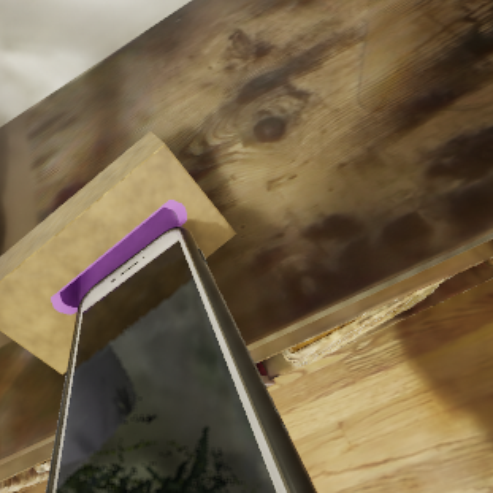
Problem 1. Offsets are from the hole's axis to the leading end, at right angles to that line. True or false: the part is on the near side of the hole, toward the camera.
False
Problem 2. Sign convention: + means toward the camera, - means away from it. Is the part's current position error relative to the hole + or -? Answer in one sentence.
The error is -.
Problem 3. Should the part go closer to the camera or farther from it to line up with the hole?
Closer
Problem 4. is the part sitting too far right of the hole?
yes
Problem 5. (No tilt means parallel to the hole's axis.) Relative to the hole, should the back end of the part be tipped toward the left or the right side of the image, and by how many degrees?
Toward the right side, 4 degrees
